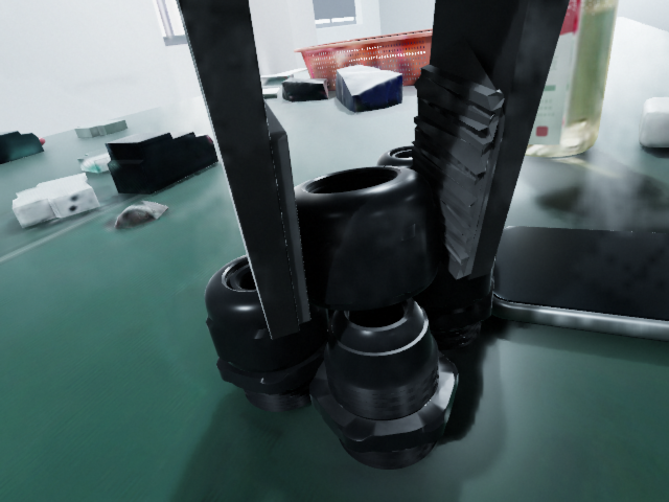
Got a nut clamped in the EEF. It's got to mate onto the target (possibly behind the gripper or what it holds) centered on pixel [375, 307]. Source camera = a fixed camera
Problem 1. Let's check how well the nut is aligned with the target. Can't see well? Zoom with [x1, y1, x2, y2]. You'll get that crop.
[240, 150, 500, 410]
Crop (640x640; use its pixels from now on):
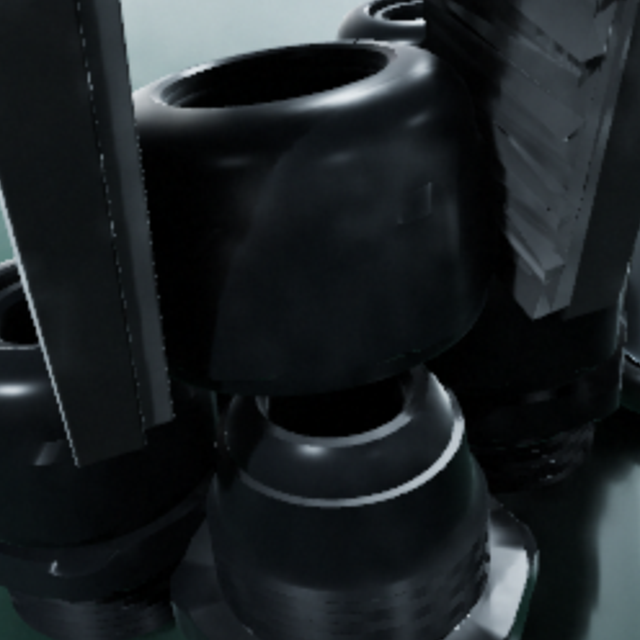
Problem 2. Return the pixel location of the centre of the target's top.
(333, 387)
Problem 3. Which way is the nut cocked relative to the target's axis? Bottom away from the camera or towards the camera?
Towards
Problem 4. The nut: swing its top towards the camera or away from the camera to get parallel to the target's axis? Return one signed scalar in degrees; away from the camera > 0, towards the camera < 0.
-6
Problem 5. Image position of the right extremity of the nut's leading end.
(484, 284)
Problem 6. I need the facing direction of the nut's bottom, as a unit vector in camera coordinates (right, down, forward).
[0.17, 0.92, 0.37]
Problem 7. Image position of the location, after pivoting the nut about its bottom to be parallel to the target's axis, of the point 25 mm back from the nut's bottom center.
(285, 93)
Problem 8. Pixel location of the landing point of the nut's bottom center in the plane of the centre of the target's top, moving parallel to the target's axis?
(315, 362)
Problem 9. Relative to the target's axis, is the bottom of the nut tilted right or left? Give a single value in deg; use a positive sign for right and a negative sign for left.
2
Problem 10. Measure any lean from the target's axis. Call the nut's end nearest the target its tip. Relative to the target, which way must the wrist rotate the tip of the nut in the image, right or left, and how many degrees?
Left, 2 degrees
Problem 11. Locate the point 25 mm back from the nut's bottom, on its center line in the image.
(274, 87)
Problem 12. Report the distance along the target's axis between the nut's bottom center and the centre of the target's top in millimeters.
7 mm
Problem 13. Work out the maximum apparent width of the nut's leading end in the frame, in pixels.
351 px
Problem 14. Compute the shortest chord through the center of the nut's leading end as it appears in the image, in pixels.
153 px
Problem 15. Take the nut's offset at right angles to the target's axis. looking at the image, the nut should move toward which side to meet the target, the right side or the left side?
the right side
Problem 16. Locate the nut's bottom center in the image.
(309, 308)
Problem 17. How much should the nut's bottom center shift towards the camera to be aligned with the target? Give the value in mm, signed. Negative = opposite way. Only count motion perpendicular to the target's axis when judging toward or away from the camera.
5
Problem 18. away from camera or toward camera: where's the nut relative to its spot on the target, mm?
away from camera, 5 mm
